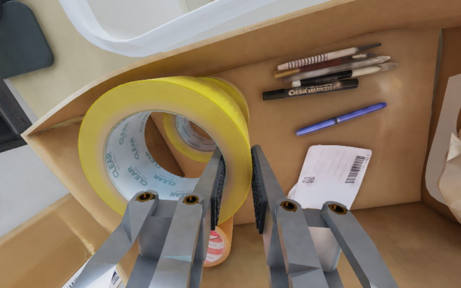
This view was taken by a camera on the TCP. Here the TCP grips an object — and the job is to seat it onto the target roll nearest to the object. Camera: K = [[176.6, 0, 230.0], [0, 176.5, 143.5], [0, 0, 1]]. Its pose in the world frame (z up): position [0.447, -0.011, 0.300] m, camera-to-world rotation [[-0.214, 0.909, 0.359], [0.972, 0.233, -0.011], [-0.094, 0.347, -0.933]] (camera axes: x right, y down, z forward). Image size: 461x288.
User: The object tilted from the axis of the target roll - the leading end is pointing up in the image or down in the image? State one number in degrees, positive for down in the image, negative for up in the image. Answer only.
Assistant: -3
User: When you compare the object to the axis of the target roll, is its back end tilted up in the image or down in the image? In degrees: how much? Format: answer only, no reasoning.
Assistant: Down, 3°
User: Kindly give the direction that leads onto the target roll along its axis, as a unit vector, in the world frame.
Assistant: [0.00, 0.00, -1.00]
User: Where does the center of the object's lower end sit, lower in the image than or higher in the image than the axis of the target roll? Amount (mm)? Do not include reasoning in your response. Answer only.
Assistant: Higher, 1 mm
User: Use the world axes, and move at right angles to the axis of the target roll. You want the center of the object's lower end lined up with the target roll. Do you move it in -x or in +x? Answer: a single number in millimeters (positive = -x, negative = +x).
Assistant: -1
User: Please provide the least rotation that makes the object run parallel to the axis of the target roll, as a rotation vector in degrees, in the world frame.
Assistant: [3, -2, 0]
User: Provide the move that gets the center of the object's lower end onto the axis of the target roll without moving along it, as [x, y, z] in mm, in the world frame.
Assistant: [1.3, -0.3, 0.0]
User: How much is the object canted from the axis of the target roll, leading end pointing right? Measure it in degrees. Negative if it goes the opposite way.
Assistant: -3
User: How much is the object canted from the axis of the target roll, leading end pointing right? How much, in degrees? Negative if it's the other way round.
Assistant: -3
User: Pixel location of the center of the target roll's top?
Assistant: (204, 123)
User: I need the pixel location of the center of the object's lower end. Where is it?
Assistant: (188, 139)
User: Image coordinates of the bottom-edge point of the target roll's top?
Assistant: (207, 162)
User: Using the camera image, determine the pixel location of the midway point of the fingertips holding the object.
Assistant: (238, 156)
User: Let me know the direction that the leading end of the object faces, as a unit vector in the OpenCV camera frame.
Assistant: [0.05, -0.39, 0.92]
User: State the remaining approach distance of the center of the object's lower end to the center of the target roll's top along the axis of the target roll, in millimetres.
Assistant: Can't tell exactly at this size: about 65 to 91 mm. A closer look would settle it.
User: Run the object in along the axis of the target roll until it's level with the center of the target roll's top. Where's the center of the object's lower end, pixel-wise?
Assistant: (205, 122)
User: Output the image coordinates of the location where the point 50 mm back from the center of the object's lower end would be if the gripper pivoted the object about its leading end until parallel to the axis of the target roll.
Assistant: (167, 161)
